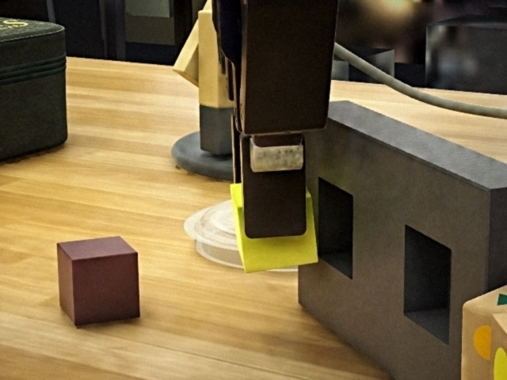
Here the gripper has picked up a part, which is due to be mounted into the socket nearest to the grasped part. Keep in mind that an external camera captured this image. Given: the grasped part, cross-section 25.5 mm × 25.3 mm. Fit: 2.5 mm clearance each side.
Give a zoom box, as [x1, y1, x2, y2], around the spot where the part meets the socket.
[170, 130, 390, 350]
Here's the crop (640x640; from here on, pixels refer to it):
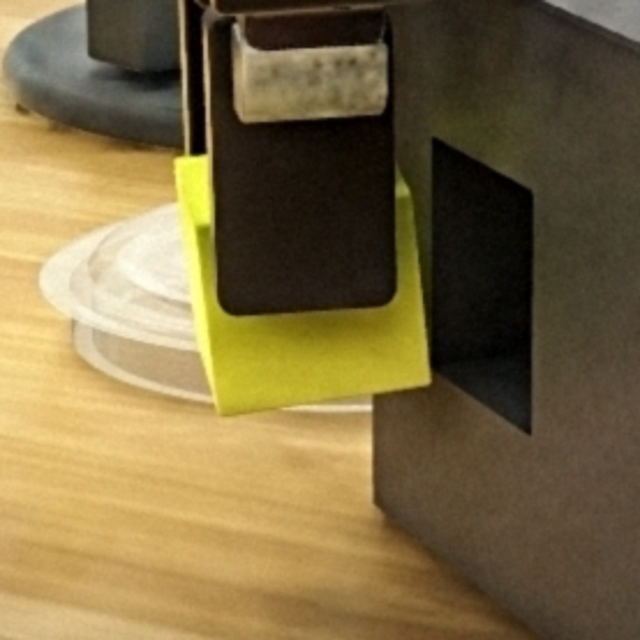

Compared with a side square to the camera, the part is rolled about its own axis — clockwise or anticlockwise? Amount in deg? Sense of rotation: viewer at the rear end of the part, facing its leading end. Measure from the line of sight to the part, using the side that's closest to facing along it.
22.0° clockwise

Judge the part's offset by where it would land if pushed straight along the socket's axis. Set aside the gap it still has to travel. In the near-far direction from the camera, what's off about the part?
It's too far from the camera.

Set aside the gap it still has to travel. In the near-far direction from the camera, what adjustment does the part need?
Move it nearer the camera.

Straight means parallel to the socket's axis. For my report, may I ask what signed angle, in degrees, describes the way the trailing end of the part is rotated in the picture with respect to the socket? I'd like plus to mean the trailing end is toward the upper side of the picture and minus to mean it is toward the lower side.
-2.2°

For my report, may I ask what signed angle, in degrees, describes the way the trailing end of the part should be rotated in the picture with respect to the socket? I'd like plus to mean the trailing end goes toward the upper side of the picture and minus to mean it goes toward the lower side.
+2.2°

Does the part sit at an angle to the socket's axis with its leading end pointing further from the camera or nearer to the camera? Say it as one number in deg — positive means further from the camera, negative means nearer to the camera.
-15.7

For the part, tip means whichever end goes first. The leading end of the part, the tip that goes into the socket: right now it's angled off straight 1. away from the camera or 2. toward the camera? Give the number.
2

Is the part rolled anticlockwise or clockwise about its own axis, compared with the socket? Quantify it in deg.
4.9° clockwise

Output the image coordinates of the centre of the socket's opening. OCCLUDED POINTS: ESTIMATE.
[480, 283]

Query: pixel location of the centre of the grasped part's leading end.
[405, 254]

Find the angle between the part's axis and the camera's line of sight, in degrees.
83.7

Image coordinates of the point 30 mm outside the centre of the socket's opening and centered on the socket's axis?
[250, 309]

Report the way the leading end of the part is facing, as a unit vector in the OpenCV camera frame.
[0.99, -0.15, 0.07]

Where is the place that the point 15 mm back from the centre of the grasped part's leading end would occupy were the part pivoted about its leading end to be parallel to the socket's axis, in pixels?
[293, 266]

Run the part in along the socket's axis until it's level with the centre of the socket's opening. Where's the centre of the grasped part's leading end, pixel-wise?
[439, 250]
